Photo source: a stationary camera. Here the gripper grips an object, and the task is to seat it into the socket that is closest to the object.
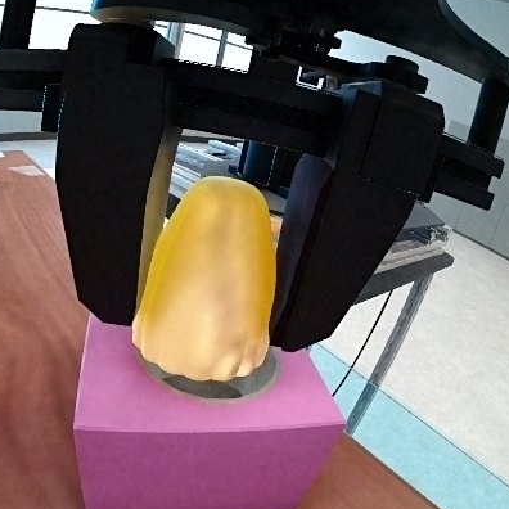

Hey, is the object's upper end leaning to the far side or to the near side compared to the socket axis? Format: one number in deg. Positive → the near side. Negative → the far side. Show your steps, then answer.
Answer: If it were straight, the object would be seen about 54° from end-on
It's seen about 59° from end-on
Its upper end leans 59 - 54 = 5° to the far side, so its bottom points to the near side
=> -5
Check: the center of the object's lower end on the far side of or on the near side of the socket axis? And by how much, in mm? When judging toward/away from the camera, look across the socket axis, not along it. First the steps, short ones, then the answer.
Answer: Bottom at x=200, y=341, socket at x=210, y=349
Gap along the axis ≈ 2.5 mm
Pushed straight in, it lands at x=198, y=350
Its miss has a component of 2.8 px to the near side
Scale that way ≈ 2.59 px/mm
Offset = 2.8 / 2.59 = 1.1 mm
=> 1.1 mm to the near side
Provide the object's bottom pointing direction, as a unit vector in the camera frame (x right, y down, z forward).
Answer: [-0.20, 0.90, 0.39]
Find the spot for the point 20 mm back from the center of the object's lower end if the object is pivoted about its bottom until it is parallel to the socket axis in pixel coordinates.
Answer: x=215, y=263
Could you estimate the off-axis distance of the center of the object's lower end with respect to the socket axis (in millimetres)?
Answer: 2.9
